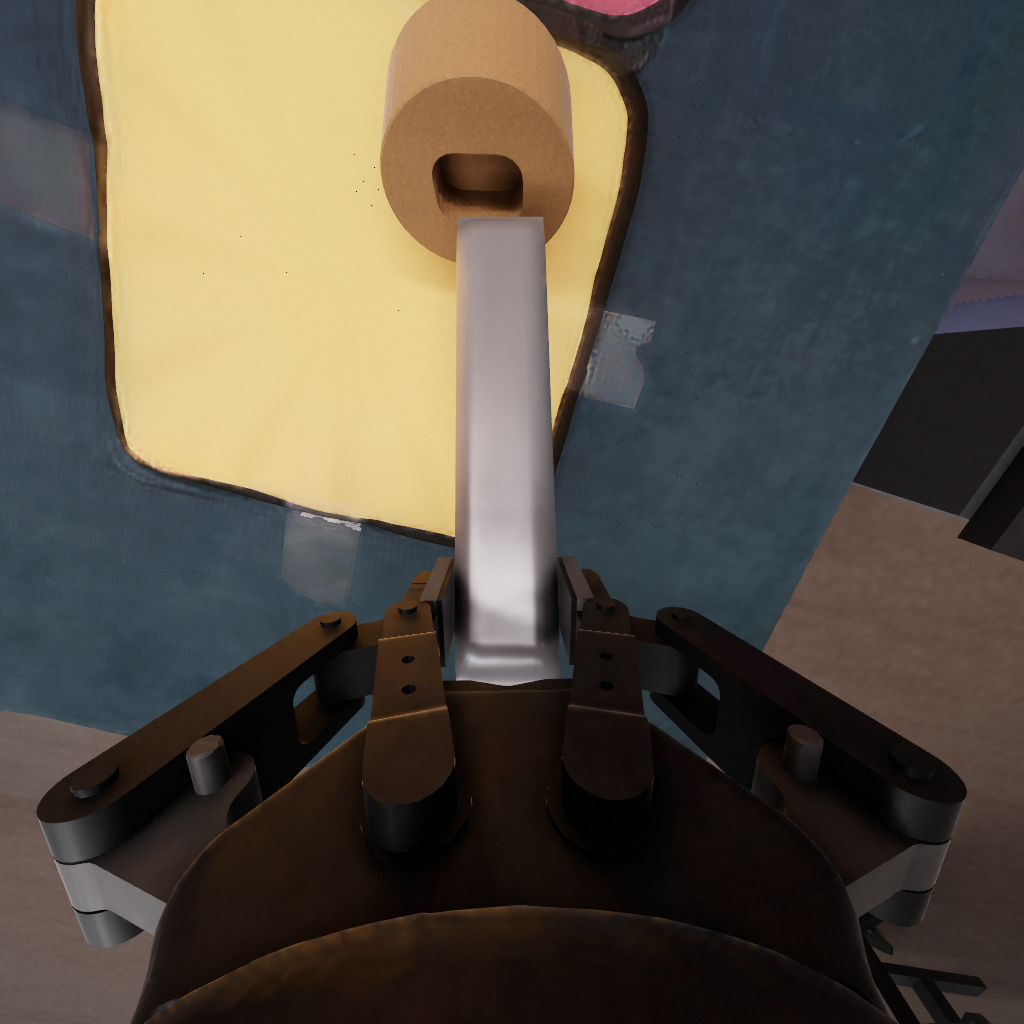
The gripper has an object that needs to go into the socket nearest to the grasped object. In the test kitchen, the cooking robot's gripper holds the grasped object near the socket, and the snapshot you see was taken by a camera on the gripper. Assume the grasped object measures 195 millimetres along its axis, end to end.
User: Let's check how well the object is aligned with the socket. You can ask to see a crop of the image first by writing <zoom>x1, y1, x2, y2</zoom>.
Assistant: <zoom>290, 130, 760, 600</zoom>
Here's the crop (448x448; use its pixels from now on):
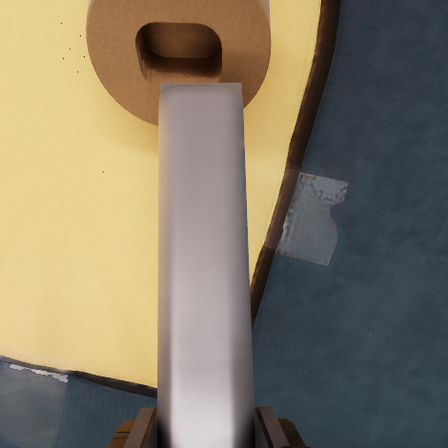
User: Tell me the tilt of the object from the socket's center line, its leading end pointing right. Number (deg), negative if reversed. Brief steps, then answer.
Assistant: Leading end at (201, 82)
50 mm back along its center line: (202, 184)
If it were straight, that would be at (200, 179)
The difference has a component of 2.1 px right
At about 2.36 px/mm, that's 2.1 / 2.36 = 0.9 mm
Its rear end leans asin(0.9 / 50) = 1° that way, so its leading end points left
Answer: -1
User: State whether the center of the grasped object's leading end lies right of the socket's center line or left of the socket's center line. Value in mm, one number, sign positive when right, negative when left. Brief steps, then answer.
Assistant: Leading end at (201, 82), socket at (180, 59)
Gap along the axis ≈ 11.1 mm
Pushed straight in, it lands at (201, 62)
Its miss has a component of 21.1 px right
Scale that way ≈ 2.21 px/mm
Offset = 21.1 / 2.21 = 9.5 mm
Answer: 9.5
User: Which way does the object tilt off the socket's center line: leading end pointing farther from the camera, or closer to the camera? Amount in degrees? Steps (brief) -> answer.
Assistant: Leading end at (201, 82)
50 mm back along its center line: (202, 184)
If it were straight, that would be at (200, 179)
The difference has a component of 4.5 px farther from the camera
At about 1.58 px/mm, that's 4.5 / 1.58 = 2.8 mm
Its rear end leans asin(2.8 / 50) = 3° that way, so its leading end points closer to the camera
Answer: Closer, 3°
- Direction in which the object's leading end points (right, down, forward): [-0.02, -0.99, 0.16]
